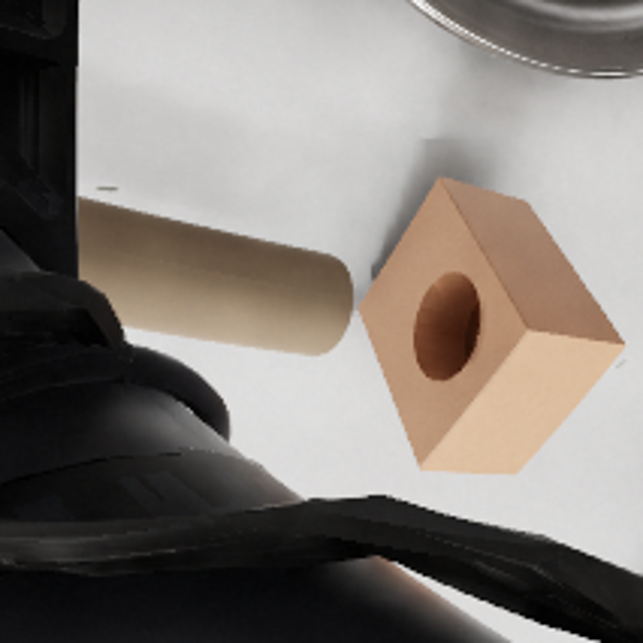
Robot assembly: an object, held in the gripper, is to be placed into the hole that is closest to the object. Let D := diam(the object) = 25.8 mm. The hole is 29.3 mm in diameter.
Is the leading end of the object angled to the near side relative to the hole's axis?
no
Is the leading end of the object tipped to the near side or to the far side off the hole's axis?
far side
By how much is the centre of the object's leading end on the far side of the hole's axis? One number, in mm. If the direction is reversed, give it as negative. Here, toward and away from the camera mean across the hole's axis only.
3.5
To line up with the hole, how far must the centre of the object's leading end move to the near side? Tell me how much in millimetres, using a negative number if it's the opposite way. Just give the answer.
3.5
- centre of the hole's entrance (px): (445, 326)
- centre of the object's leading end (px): (328, 306)
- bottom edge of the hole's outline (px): (434, 381)
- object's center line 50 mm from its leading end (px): (139, 271)
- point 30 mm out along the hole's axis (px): (346, 308)
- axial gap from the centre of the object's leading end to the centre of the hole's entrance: 33.3 mm
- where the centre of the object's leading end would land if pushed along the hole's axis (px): (437, 327)
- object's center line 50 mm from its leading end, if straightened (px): (134, 263)
